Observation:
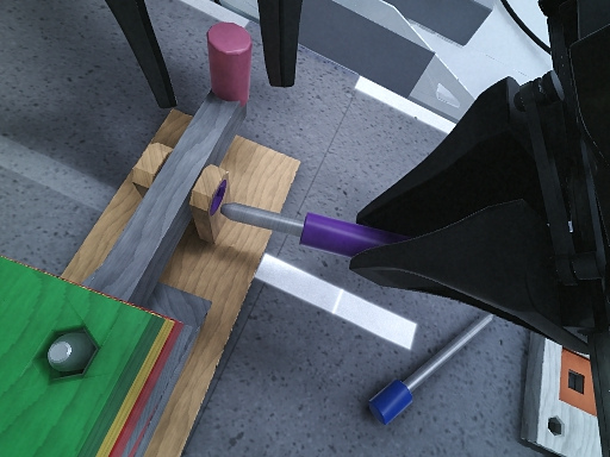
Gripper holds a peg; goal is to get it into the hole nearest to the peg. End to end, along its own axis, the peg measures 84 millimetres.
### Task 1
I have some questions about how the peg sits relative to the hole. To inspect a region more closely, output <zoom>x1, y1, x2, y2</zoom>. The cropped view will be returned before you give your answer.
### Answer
<zoom>180, 150, 310, 280</zoom>
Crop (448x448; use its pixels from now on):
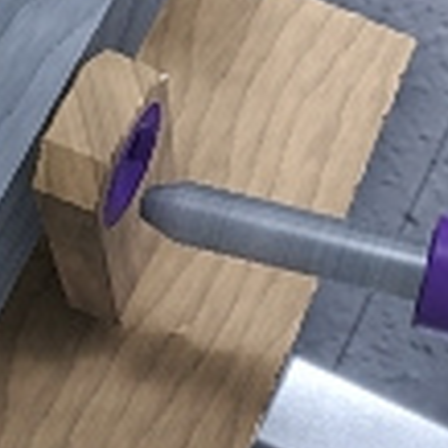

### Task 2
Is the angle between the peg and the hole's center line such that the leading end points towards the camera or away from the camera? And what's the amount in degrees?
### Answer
away, 4°

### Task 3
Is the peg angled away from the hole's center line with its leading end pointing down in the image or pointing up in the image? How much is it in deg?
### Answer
down, 8°

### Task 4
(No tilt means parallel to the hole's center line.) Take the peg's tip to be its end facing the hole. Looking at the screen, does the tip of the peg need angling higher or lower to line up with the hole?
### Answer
Higher

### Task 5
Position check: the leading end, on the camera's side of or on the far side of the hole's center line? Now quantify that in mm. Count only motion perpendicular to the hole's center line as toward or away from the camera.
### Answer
Unclear from this view: somewhere between 8 mm to the camera's side and 3 mm to the far side. A closer look or another angle would help.

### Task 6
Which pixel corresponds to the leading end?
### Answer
(143, 202)

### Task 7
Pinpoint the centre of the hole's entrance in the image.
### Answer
(131, 164)

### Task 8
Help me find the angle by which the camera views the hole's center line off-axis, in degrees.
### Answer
78°

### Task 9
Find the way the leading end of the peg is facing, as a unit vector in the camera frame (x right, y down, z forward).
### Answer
[-0.97, -0.24, 0.00]

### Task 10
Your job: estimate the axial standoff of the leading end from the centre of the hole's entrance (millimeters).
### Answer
3 mm

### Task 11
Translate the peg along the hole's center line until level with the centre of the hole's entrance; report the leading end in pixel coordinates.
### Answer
(118, 192)

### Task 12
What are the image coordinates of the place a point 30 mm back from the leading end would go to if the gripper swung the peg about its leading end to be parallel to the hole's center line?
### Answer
(367, 291)
